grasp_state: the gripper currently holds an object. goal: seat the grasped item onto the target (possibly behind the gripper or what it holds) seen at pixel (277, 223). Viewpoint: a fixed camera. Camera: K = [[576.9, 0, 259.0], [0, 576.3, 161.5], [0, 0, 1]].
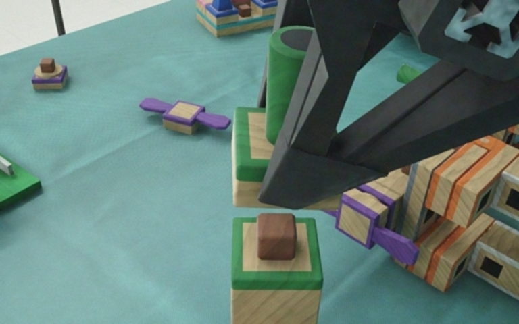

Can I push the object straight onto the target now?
No. Swing the object's upper end 4 degrees left, pivoting on its lower end. Move the object 0.7 mm left and 4.3 mm away from the camera. Then push it straight on.
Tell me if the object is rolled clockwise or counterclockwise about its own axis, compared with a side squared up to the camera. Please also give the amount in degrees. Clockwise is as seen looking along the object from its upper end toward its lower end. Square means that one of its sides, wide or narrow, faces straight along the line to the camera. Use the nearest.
counterclockwise, 11 degrees
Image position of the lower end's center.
(282, 177)
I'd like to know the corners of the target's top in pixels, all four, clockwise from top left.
(258, 210), (294, 210), (296, 236), (259, 236)
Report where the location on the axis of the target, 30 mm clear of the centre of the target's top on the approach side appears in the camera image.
(281, 154)
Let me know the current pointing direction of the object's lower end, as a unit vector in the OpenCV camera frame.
[-0.10, 0.79, 0.61]
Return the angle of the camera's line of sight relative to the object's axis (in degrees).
51 degrees
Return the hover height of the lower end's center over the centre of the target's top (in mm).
24.3 mm
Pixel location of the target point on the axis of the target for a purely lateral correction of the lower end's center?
(280, 168)
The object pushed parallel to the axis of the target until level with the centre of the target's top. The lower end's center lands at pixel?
(278, 232)
